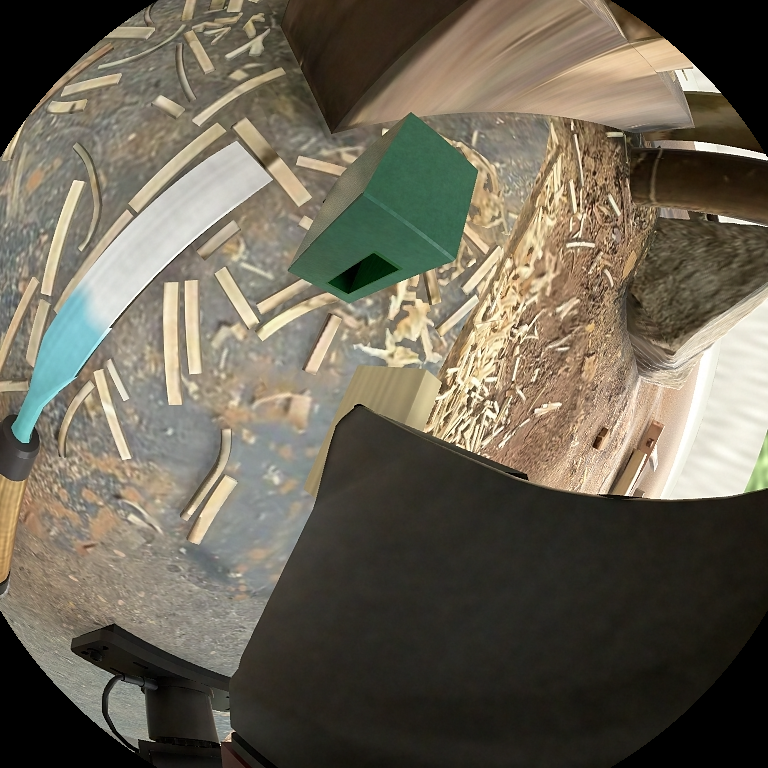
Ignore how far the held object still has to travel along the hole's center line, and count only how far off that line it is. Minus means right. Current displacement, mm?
-20 mm
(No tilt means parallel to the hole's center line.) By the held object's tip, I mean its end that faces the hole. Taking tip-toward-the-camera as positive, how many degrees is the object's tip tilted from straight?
-4 degrees
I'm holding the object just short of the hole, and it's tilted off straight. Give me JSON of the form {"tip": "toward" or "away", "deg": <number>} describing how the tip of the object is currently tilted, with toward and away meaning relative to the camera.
{"tip": "away", "deg": 4}
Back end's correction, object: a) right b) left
a
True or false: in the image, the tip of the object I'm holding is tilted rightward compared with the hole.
True
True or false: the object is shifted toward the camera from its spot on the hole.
False
